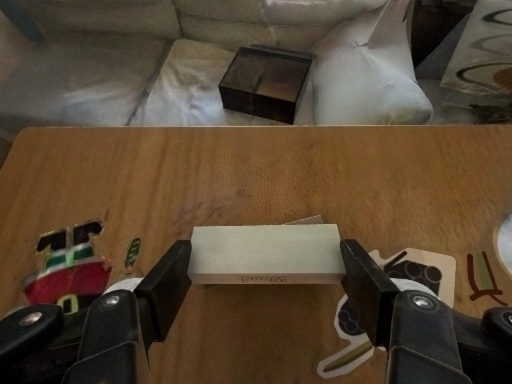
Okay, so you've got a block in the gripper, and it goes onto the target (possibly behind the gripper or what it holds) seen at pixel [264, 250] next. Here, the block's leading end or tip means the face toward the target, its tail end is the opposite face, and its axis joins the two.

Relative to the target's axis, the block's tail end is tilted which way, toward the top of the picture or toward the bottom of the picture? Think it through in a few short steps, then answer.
Leading end at (264, 259)
10 mm back along its center line: (264, 251)
If it were straight, that would be at (264, 258)
The difference has a component of 7.1 px toward the top of the picture
At about 2.09 px/mm, that's 7.1 / 2.09 = 3.4 mm
Its tail end leans asin(3.4 / 10) = 20° that way, so its leading end points toward the bottom of the picture
Answer: up
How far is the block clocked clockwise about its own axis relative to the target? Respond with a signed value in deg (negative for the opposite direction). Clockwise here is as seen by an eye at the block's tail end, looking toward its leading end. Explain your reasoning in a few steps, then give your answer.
Across its leading end, its midline runs from (196, 260) to (336, 259)
Matched to the target, that would run from (195, 276) to (330, 243)
So it's rolled about 13° clockwise
Answer: 13
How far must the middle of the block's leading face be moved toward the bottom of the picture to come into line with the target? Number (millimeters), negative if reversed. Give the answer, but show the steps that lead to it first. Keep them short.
Leading end at (264, 259), target at (264, 250)
Gap along the axis ≈ 6.6 mm
Pushed straight on, it lands at (265, 260)
Its miss has a component of 9.7 px toward the bottom of the picture
Scale that way ≈ 1.83 px/mm
Offset = 9.7 / 1.83 = 5.3 mm
Answer: -5.3
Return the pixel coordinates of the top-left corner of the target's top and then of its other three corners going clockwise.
(196, 245), (320, 214), (335, 256), (203, 290)
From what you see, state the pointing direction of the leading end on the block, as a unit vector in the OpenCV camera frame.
[0.06, 0.64, 0.77]
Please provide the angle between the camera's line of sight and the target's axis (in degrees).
5°
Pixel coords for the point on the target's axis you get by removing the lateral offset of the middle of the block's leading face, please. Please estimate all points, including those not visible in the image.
(264, 249)
